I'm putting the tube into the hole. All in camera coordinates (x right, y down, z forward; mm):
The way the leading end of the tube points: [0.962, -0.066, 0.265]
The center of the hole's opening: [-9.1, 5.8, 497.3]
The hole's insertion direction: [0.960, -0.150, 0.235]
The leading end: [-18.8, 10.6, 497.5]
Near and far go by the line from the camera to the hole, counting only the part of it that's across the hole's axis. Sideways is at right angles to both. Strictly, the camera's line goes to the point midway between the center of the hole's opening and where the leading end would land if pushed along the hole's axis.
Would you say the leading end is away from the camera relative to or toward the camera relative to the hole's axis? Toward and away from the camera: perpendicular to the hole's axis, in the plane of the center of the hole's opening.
away

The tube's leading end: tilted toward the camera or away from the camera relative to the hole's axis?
away

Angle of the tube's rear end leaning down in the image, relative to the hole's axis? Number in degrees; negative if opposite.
-5

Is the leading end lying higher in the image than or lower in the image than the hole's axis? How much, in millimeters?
3 mm lower
